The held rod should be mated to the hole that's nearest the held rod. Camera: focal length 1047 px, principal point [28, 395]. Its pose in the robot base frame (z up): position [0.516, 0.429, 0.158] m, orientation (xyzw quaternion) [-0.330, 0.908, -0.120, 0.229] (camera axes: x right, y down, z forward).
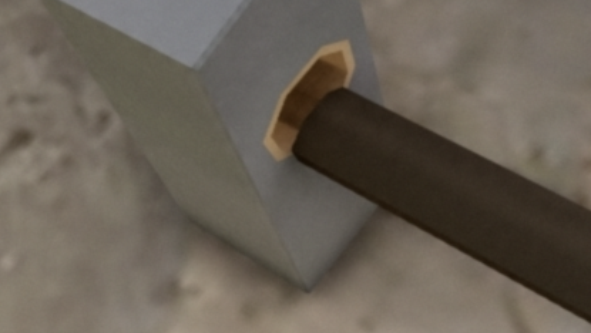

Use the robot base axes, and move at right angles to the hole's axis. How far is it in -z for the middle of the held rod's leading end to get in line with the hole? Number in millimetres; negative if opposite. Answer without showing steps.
-5
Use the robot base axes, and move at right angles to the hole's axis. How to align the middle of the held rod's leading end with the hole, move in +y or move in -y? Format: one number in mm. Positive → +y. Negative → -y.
0
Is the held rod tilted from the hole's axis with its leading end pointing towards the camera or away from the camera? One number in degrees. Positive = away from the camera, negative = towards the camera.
-2
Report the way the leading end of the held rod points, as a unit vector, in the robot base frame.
[1.00, 0.01, 0.04]
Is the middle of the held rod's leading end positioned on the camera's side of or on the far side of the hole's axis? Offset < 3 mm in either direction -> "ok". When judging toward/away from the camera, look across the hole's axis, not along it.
Far side
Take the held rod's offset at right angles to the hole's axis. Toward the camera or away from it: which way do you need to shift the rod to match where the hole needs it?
Toward
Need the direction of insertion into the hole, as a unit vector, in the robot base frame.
[1.00, 0.00, 0.00]
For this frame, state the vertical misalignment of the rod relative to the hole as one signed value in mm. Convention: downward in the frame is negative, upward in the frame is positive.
-2 mm
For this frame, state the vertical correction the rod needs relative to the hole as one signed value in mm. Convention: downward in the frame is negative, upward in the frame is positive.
+2 mm
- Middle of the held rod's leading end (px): [318, 125]
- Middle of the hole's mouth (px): [310, 104]
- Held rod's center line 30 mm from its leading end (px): [522, 233]
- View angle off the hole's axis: 64°
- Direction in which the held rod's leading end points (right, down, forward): [-0.69, -0.55, 0.46]
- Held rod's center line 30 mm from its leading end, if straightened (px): [522, 229]
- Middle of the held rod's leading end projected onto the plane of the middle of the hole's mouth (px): [316, 124]
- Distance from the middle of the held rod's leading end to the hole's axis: 5 mm
